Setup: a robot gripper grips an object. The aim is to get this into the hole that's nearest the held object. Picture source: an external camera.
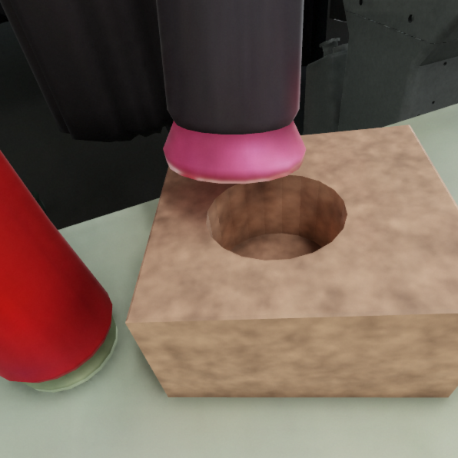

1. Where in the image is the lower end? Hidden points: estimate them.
[234, 158]
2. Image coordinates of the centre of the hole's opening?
[274, 212]
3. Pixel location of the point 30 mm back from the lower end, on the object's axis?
[235, 34]
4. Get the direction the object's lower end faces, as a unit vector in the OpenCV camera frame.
[0.02, 0.78, 0.63]
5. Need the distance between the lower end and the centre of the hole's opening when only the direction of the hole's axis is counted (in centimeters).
1.31 cm
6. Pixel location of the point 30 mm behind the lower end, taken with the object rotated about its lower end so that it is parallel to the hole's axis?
[221, 40]
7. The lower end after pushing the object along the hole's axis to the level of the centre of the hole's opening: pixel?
[238, 195]
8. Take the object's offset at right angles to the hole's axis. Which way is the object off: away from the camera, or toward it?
away
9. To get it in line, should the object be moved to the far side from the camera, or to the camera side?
To the camera side, 10.6 mm.
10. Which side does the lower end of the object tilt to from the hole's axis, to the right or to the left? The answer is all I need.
left
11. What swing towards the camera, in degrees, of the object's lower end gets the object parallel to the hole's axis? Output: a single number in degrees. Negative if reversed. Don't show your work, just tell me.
-11
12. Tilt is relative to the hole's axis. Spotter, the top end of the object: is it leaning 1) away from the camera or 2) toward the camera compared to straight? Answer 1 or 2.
1
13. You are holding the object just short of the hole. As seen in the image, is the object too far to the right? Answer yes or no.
No
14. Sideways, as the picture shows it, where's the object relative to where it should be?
Too far left
